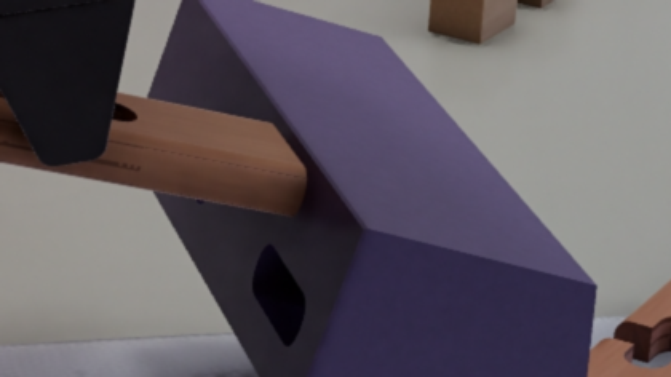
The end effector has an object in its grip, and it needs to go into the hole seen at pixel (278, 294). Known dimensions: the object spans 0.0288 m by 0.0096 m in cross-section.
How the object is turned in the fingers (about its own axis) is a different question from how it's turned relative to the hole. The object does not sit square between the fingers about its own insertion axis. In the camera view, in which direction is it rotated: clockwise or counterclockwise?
Counterclockwise
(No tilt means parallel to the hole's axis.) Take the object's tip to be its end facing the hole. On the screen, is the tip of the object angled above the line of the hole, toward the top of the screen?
Yes
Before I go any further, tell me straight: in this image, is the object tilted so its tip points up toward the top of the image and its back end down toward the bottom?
Yes
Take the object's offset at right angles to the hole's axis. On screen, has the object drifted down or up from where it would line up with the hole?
Up
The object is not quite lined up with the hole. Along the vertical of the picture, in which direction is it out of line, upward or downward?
Upward
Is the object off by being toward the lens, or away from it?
Away from the lens, 9.5 mm.
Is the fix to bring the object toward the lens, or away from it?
Toward the lens, 9.5 mm.
